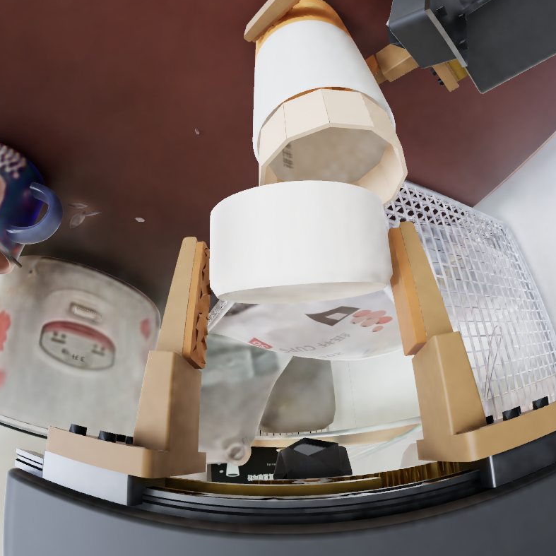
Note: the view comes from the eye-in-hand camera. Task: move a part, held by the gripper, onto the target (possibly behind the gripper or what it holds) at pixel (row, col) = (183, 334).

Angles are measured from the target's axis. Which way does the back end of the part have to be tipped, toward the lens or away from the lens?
Toward the lens

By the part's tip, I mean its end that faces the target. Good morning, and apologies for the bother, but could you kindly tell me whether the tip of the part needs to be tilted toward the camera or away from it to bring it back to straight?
Away

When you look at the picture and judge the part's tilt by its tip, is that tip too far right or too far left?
The tip is too far right.

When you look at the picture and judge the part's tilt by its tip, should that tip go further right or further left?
The tip should go further left.

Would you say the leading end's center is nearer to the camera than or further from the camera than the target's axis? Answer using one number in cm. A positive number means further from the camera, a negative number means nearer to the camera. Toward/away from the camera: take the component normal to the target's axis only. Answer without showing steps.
0.16

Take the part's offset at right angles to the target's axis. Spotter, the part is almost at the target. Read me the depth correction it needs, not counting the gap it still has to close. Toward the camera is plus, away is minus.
+1.6 mm
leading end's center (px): (297, 217)
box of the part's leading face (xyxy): [211, 180, 382, 240]
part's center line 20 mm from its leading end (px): (301, 284)
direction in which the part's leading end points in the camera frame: [-0.06, -0.93, 0.36]
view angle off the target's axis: 48°
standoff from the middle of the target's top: 0.99 cm
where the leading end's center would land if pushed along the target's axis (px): (294, 193)
